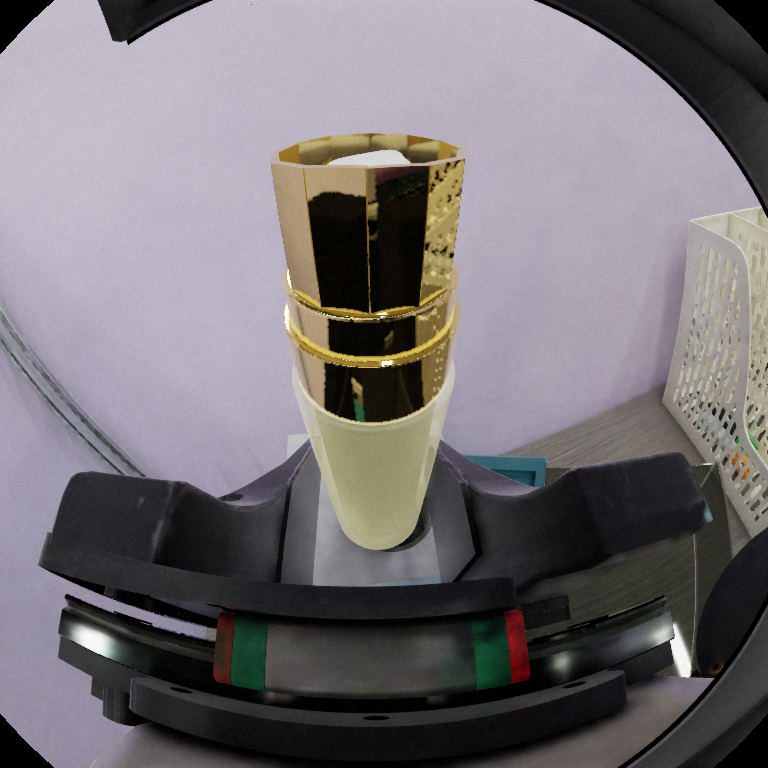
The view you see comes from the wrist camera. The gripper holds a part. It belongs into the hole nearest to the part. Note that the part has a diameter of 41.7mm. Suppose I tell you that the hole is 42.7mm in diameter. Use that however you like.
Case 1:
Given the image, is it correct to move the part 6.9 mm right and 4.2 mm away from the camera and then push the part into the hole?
Yes. It's already straight, so go ahead.
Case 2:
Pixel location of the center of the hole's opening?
(391, 510)
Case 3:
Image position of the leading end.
(378, 512)
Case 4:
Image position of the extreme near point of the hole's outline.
(392, 547)
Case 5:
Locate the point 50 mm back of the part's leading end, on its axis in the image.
(376, 471)
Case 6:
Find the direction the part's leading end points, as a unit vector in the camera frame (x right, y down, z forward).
[0.00, 0.65, 0.76]
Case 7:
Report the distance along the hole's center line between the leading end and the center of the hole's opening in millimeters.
9.1 mm
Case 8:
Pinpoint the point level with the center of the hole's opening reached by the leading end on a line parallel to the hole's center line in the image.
(378, 517)
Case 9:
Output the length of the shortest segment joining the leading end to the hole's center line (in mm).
8.1 mm
